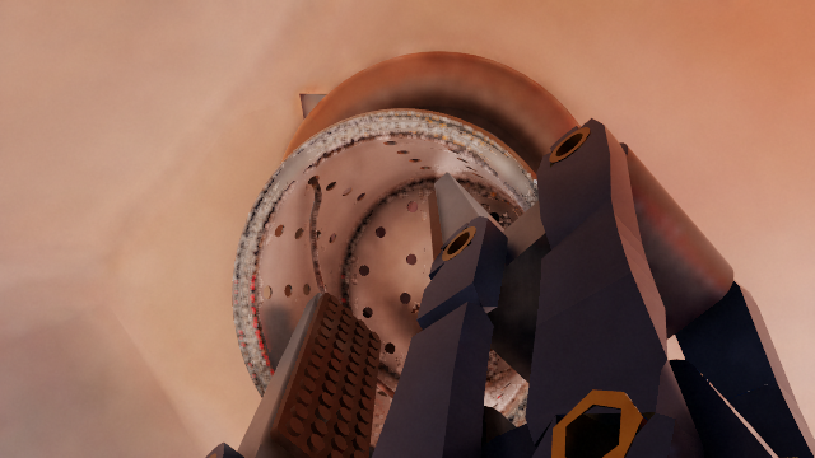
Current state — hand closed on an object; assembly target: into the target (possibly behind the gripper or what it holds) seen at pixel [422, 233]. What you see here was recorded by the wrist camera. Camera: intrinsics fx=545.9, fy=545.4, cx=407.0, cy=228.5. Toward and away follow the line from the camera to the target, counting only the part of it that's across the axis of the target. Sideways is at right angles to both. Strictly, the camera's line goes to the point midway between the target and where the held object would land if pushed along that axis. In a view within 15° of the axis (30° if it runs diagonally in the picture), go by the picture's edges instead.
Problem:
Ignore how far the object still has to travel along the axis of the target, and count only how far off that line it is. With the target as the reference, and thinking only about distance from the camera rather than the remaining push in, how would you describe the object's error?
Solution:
Closer to the camera than the target

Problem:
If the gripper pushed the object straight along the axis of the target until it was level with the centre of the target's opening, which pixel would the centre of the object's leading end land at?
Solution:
(453, 277)

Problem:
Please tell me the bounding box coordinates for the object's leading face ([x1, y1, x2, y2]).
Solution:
[342, 175, 554, 397]

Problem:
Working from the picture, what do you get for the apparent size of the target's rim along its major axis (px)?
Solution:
287 px

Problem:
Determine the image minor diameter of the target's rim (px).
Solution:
273 px

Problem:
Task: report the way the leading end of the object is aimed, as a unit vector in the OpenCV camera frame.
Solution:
[0.35, 0.06, 0.94]

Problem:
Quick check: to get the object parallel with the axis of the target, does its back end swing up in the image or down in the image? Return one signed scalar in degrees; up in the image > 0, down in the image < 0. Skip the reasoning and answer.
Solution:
-7

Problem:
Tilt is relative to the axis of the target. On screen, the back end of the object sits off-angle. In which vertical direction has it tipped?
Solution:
Up

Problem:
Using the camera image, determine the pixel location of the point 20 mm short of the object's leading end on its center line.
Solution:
(417, 287)

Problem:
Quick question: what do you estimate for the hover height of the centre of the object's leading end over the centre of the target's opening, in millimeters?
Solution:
15 mm

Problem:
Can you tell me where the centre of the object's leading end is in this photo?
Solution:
(441, 284)
